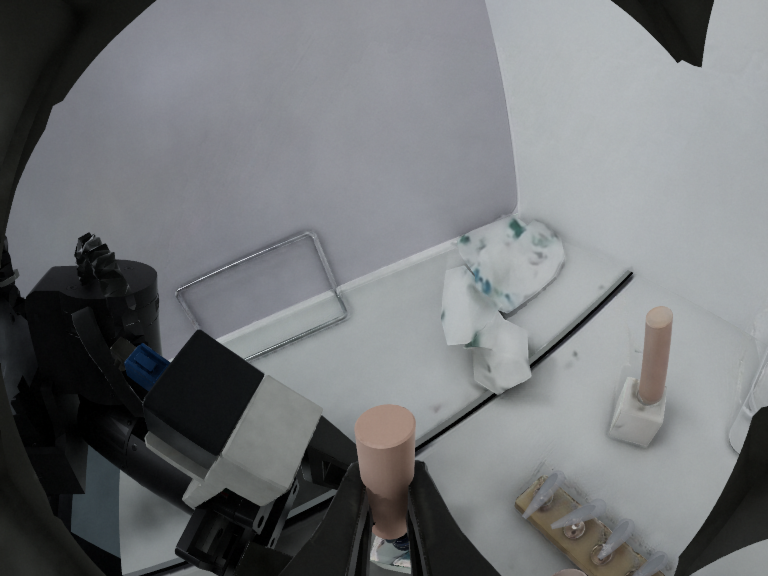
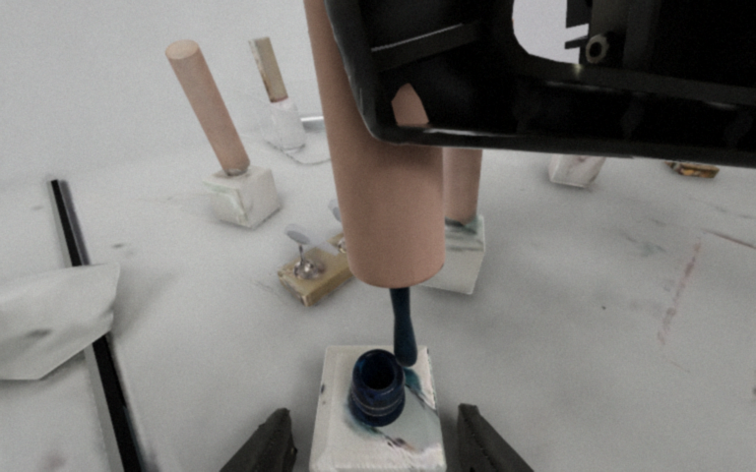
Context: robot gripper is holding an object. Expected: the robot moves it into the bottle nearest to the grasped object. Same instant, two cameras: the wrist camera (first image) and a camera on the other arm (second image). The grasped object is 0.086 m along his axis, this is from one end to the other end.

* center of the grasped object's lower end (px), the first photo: [390, 539]
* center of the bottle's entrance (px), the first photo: [400, 531]
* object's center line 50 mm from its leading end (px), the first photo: [388, 491]
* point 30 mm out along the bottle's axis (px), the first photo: [384, 511]
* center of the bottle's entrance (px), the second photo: [377, 370]
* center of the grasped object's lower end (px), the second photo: [406, 361]
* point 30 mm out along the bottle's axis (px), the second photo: [378, 276]
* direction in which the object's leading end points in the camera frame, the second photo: [0.11, 0.87, 0.47]
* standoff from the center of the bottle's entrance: 6.5 mm
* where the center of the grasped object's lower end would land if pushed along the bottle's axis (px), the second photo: [404, 376]
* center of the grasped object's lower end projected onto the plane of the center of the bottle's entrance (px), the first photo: [394, 542]
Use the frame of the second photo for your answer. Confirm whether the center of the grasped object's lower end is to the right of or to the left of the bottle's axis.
right
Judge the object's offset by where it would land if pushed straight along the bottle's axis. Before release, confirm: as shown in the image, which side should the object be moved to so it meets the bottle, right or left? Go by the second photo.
Left
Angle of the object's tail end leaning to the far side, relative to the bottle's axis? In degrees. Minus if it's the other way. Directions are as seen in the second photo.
9
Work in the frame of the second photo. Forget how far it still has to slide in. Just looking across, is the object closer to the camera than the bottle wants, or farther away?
closer
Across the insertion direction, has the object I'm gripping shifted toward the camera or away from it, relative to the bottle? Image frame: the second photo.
It has shifted toward the camera.
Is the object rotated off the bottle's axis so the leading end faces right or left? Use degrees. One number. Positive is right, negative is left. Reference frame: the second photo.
8
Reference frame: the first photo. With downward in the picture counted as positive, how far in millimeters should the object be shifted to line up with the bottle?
-5.3 mm
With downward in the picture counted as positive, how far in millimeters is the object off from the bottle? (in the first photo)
+5.3 mm
